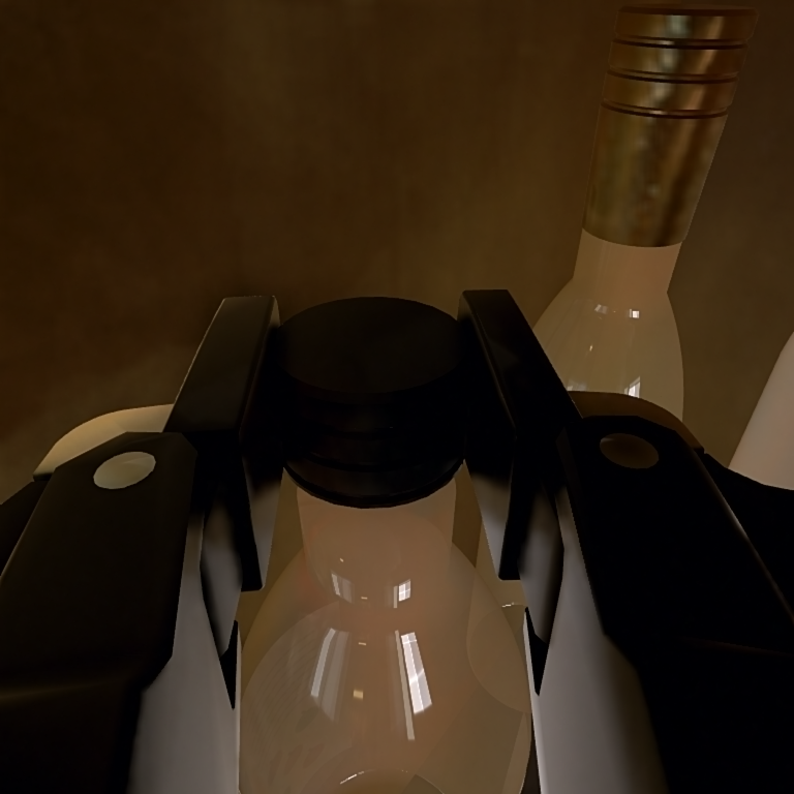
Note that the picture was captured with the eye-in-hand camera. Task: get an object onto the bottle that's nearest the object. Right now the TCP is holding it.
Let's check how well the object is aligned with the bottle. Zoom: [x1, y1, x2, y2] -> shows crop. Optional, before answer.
[240, 290, 570, 620]
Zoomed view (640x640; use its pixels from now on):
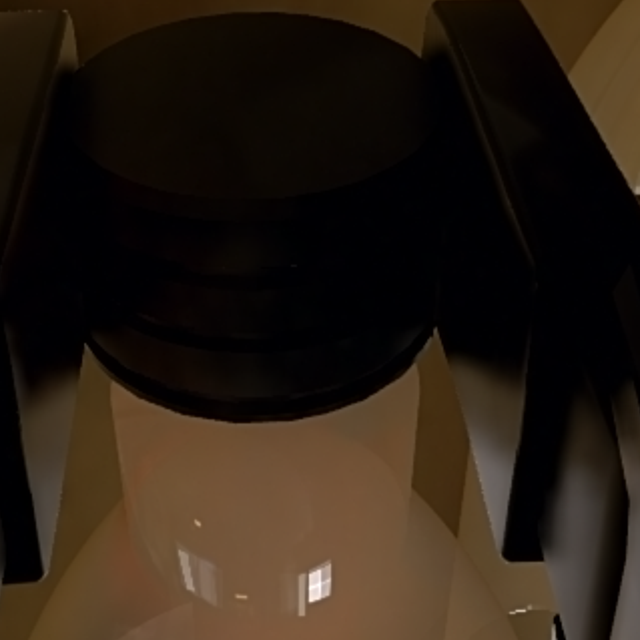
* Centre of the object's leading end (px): (259, 294)
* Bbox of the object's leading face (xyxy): [77, 194, 440, 425]
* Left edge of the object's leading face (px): (77, 300)
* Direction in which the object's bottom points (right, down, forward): [0.00, 0.82, 0.57]
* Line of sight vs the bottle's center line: 45°
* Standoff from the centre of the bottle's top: 4.9 mm
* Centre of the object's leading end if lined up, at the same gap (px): (264, 333)
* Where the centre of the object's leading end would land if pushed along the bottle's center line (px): (260, 338)
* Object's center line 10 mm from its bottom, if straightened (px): (257, 195)
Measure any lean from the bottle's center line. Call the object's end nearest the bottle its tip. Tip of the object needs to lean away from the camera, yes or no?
Yes
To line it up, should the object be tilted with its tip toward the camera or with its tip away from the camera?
Tilt it 2° with its tip away from the camera.
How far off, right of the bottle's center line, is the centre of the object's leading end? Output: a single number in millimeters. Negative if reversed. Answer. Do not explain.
-0.4
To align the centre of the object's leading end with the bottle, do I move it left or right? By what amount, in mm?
0.4 mm right
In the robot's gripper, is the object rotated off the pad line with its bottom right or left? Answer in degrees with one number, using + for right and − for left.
0
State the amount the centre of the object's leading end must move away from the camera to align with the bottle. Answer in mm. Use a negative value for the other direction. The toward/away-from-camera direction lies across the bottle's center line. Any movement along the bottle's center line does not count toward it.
-4.8
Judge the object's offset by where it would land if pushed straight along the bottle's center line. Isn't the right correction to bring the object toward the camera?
Yes
